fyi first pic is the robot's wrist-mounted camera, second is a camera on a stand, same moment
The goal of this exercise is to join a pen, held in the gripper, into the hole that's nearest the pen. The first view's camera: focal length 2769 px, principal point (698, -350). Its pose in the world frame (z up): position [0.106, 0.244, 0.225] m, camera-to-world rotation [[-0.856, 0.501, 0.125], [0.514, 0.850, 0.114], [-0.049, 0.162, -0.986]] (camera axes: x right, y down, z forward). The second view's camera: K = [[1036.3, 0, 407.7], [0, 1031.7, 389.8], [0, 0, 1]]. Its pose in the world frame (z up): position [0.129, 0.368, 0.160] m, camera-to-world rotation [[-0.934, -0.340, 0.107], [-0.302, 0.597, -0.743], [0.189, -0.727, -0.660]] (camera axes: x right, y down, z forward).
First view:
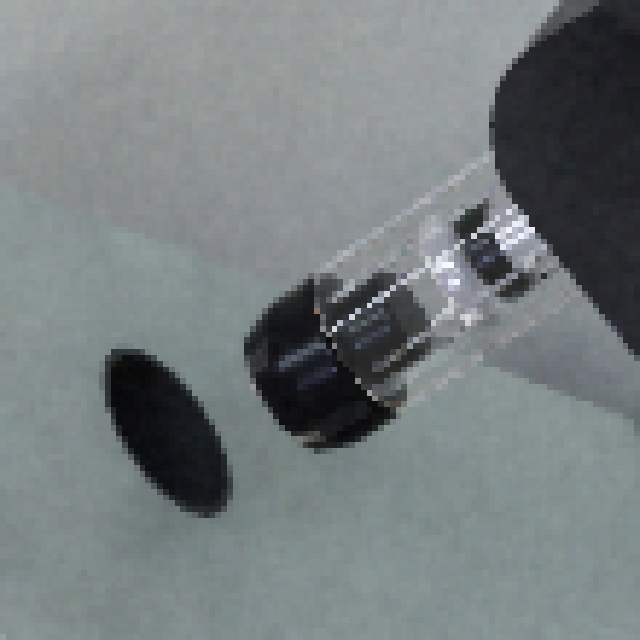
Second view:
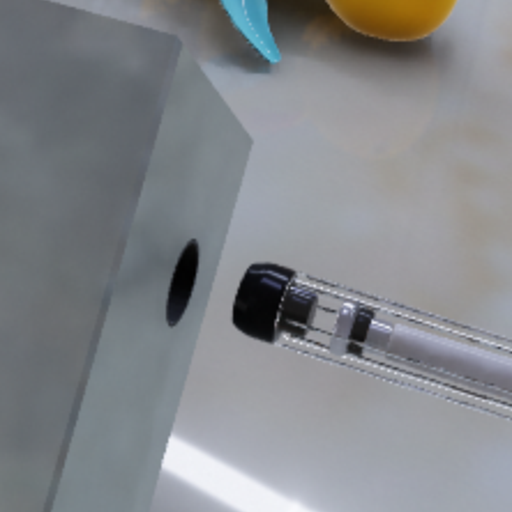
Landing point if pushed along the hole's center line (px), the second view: (178, 276)

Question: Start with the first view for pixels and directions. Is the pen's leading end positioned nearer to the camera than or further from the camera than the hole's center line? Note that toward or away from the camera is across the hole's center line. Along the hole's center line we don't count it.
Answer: Nearer

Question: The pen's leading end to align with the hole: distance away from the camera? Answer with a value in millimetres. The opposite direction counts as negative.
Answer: 2
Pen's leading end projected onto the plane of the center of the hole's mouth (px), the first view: (176, 469)
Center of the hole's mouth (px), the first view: (167, 430)

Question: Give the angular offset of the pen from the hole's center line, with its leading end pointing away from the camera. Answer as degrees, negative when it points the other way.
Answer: -2
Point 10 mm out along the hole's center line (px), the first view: (312, 325)
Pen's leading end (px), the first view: (284, 392)
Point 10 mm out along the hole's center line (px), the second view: (268, 307)

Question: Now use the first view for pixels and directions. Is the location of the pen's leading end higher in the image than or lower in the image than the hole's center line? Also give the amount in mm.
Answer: 2 mm lower

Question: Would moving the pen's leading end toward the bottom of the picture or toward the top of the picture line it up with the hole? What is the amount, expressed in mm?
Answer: 2 mm up
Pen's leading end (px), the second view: (242, 294)
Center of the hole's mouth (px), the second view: (183, 283)

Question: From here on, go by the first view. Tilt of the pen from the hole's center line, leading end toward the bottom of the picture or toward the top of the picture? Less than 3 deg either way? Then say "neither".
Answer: neither

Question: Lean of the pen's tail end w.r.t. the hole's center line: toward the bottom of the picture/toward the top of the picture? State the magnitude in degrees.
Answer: 2 deg down
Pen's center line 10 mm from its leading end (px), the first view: (438, 288)
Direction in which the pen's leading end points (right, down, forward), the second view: [-0.95, -0.31, 0.04]

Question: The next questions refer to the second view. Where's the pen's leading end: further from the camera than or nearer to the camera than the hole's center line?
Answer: Nearer

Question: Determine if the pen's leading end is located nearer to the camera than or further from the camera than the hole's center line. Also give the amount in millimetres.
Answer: 2 mm nearer
